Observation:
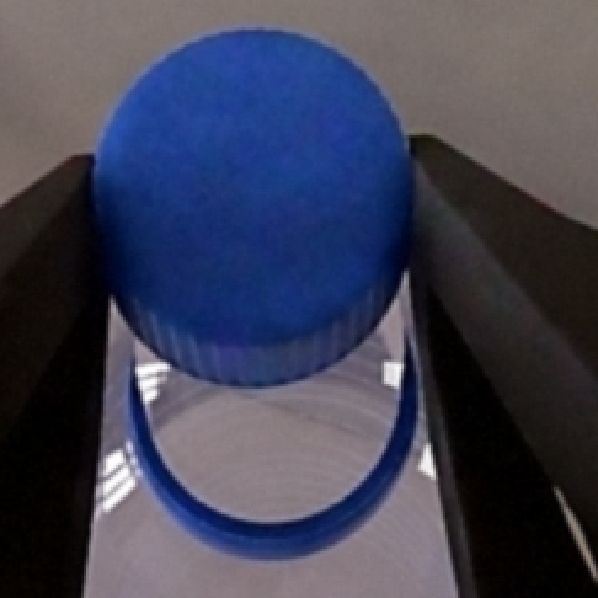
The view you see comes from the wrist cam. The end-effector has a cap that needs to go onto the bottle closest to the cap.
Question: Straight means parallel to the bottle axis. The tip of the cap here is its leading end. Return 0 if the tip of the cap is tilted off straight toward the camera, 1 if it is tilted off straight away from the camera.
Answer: 1

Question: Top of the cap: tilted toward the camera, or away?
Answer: Toward

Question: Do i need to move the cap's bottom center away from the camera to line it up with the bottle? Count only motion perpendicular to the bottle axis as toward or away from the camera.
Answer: no

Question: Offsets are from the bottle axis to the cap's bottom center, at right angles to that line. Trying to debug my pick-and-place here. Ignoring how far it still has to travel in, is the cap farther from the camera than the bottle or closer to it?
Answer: Farther

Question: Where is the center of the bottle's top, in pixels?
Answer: (270, 336)

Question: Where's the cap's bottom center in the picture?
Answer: (256, 220)

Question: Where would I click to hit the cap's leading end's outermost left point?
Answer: (99, 235)

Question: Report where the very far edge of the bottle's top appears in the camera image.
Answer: (261, 208)

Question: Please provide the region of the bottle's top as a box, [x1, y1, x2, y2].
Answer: [134, 208, 404, 483]

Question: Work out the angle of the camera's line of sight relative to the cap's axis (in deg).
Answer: 19

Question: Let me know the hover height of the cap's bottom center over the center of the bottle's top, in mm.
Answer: 8

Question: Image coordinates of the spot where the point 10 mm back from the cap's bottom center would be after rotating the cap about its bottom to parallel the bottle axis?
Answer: (252, 168)

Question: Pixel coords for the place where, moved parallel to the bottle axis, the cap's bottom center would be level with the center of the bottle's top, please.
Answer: (258, 259)
